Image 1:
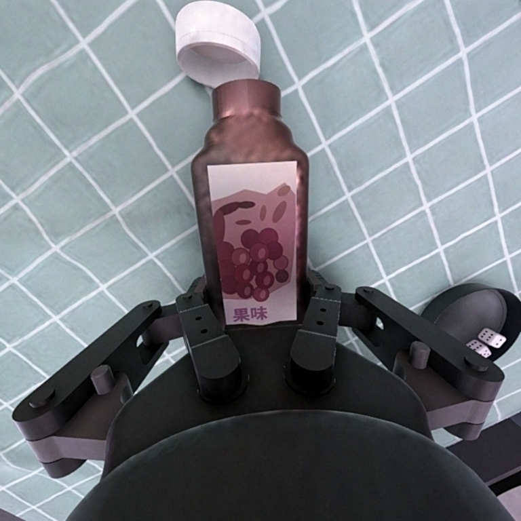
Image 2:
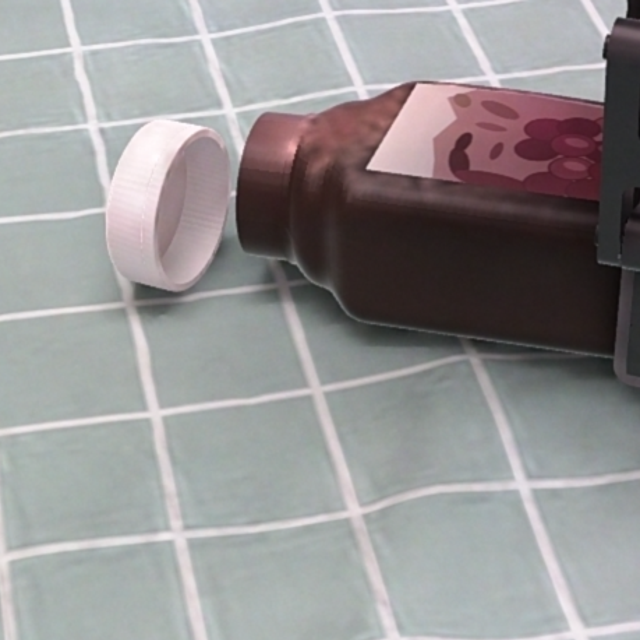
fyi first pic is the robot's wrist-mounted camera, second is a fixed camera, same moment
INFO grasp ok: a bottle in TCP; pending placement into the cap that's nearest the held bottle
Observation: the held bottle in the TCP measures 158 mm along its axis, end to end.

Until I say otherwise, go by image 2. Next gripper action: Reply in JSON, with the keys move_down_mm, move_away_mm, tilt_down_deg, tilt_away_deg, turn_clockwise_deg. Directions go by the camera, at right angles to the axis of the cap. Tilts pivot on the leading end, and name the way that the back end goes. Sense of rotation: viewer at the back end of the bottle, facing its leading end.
{"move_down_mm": 10.0, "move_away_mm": -10.3, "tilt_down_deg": 5, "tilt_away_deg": -6, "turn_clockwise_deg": 0}
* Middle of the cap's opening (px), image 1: (219, 70)
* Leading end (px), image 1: (246, 97)
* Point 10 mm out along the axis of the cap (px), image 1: (219, 93)
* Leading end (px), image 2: (259, 183)
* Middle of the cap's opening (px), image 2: (193, 210)
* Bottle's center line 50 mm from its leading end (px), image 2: (455, 209)
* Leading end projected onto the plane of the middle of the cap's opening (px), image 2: (219, 174)
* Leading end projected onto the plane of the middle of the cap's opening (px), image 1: (247, 70)
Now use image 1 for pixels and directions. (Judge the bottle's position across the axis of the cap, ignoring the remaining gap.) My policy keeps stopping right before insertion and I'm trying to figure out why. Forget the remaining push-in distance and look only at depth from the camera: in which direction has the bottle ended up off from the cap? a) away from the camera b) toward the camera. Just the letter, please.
b
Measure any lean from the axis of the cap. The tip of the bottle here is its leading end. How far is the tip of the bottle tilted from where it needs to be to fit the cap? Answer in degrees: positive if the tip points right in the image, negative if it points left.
-7°
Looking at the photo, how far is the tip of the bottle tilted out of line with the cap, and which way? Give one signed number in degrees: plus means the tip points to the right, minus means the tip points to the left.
-7°
